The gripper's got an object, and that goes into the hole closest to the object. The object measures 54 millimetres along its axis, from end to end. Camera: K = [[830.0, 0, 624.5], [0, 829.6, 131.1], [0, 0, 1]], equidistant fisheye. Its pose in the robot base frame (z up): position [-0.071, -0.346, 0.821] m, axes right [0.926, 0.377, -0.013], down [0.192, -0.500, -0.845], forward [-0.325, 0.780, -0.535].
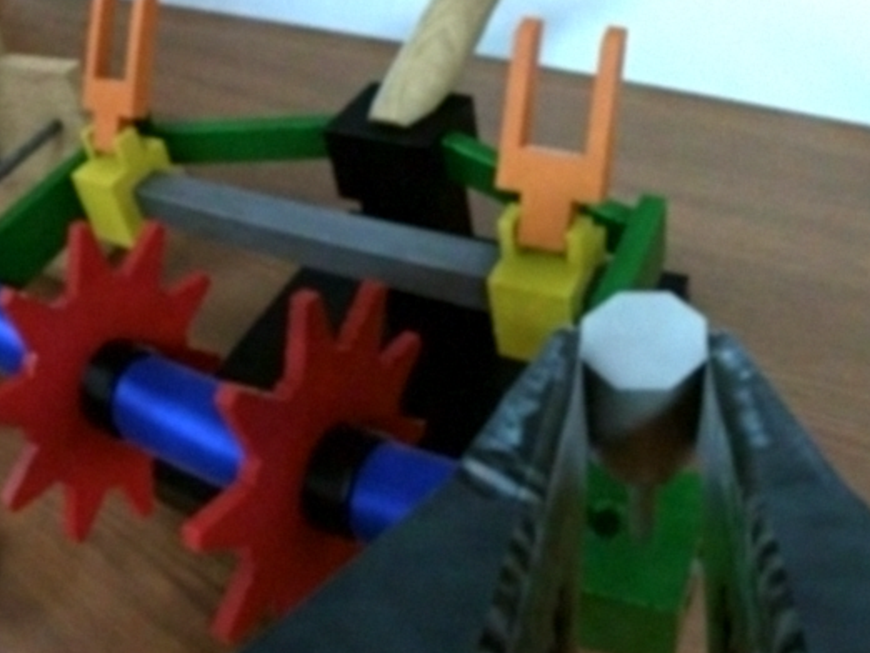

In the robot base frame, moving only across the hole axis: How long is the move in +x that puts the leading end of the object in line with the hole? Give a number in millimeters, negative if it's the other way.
-7.9

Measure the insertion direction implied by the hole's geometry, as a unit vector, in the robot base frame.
[0.00, 0.00, -1.00]

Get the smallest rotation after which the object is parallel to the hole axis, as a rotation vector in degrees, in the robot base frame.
[-4, -2, 0]

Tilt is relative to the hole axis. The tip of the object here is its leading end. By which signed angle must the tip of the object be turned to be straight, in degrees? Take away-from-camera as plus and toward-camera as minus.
-4.6°

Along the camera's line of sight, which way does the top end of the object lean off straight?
Toward the camera

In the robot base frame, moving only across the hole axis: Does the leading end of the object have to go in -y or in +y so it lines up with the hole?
+y

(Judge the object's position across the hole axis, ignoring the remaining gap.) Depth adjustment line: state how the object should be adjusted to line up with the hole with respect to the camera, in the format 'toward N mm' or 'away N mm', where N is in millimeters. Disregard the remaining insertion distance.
away 6.3 mm

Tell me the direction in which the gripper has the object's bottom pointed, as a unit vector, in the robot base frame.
[-0.03, 0.08, -1.00]

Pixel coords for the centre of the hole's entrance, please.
(606, 520)

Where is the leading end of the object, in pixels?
(642, 540)

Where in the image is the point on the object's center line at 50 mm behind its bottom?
(643, 359)

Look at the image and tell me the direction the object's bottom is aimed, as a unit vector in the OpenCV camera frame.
[0.01, 0.80, 0.60]

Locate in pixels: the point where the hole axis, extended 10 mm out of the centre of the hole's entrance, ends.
(604, 489)

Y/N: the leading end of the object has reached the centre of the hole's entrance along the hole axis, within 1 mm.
no

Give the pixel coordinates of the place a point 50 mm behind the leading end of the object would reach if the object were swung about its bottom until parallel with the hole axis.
(643, 333)

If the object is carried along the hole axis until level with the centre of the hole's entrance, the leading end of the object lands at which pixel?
(642, 550)

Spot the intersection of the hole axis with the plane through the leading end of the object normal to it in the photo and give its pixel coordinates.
(605, 509)
